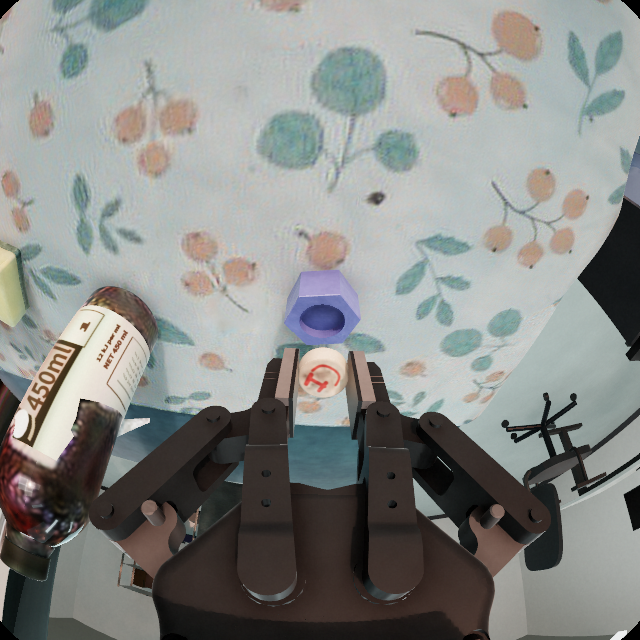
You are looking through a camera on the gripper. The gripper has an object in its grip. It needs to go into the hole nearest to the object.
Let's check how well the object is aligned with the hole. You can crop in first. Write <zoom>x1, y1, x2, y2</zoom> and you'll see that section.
<zoom>250, 300, 380, 430</zoom>
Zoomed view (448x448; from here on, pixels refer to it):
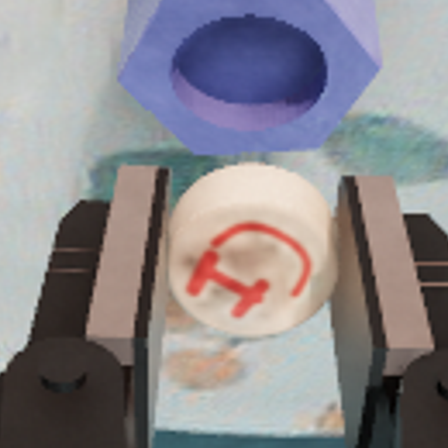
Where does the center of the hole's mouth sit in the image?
[248, 75]
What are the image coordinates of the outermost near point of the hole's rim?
[249, 15]
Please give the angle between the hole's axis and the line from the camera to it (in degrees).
43°
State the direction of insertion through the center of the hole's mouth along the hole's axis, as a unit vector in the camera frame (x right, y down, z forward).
[0.01, -0.68, 0.73]
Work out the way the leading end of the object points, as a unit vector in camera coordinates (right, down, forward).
[0.01, -0.43, 0.90]
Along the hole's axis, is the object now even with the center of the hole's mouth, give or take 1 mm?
No
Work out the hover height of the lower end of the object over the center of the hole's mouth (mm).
31.8 mm
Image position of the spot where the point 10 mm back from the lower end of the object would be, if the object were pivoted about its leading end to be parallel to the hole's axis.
[251, 289]
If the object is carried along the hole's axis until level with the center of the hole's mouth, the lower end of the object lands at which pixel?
[252, 76]
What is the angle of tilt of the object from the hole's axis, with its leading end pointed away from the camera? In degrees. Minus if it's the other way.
18
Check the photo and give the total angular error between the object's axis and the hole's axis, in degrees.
18°
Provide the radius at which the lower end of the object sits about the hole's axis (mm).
0.6 mm
